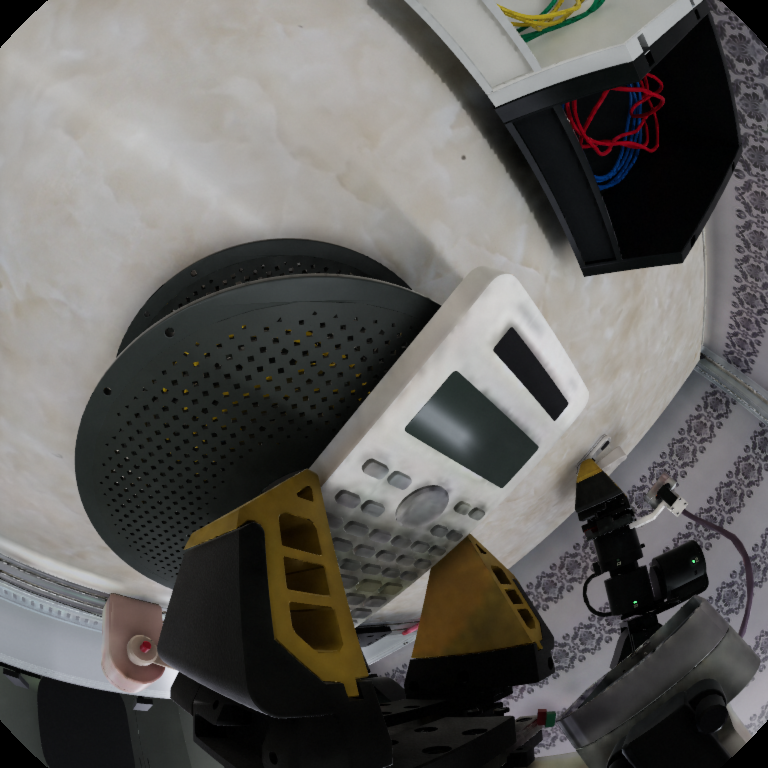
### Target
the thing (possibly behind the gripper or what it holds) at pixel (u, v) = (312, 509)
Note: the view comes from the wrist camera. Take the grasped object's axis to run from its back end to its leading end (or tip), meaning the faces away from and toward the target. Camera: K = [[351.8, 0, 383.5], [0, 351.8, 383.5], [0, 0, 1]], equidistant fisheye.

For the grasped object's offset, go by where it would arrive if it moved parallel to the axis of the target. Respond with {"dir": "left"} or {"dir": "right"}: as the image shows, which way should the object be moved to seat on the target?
{"dir": "left"}

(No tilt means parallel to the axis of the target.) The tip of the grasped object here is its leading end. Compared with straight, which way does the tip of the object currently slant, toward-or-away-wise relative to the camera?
Away from the camera

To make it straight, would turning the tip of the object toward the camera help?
Yes

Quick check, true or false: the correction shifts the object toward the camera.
False

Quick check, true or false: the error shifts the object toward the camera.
True
